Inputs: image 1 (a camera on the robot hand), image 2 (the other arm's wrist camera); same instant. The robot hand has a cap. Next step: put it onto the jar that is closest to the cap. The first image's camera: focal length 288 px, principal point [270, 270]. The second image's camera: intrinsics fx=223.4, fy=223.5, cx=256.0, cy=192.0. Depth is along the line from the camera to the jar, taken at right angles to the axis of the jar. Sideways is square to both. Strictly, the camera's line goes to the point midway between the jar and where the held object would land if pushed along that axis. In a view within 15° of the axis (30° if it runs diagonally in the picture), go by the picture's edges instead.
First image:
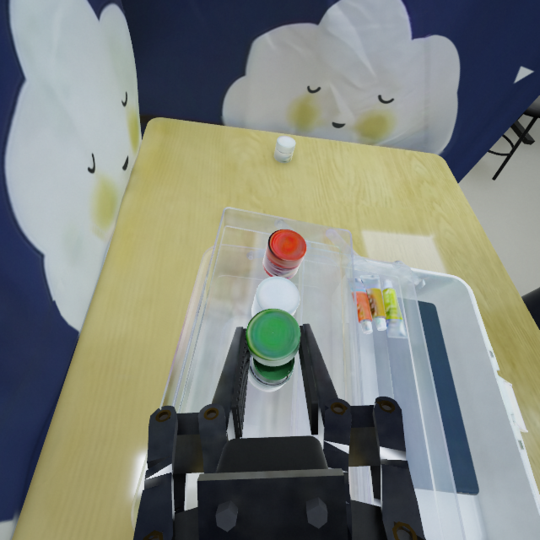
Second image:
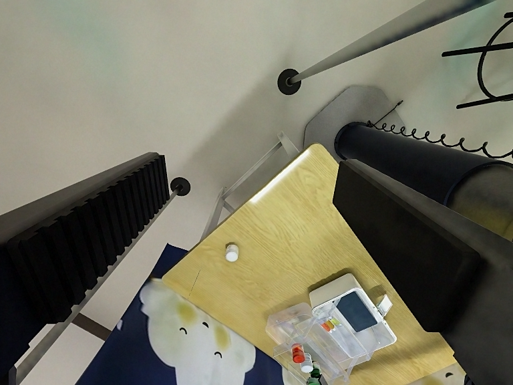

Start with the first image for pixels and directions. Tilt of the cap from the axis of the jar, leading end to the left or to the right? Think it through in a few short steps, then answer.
Leading end at [273, 339]
10 mm back along its center line: [273, 333]
If it were straight, that would be at [276, 334]
The difference has a component of 3.2 px to the left
At about 1.66 px/mm, that's 3.2 / 1.66 = 1.9 mm
Its rear end leans asin(1.9 / 10) = 11° that way, so its leading end points to the right
Answer: right
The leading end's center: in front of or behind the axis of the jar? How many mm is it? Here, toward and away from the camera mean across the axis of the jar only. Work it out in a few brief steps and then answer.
The first image: leading end at [273, 339], jar at [274, 358]
The second image: leading end at [314, 380], jar at [315, 375]
Let g be the gap along the axis, d the offset away from the first image's camera, and s the offset to the right in the first image
s ≈ -6.2 mm
In the first image it looks 9.1 mm out along the axis: 0.32 g + 0.95 d + 0.05 s = 9.1
In the second image it looks 9.7 mm out along the axis: 0.89 g - 0.46 d + 0.02 s = 9.7
Solving: g = 13.8 mm, d = 5.3 mm
Answer: behind, 5.3 mm
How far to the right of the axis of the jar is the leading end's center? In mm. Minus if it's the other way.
-6.2
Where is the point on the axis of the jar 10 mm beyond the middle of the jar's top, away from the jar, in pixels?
[276, 353]
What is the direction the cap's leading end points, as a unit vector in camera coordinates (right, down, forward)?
[0.05, 0.55, 0.83]
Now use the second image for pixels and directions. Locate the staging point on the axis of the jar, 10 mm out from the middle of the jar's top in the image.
[316, 379]
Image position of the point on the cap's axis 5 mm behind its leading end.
[314, 382]
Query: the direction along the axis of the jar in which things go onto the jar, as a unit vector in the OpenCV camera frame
[0.00, -0.39, 0.92]
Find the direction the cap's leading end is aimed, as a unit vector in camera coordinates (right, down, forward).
[0.17, -0.49, 0.85]
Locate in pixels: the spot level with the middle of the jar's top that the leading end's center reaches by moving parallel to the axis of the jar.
[313, 374]
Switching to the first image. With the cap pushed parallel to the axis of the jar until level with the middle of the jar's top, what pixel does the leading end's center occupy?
[270, 346]
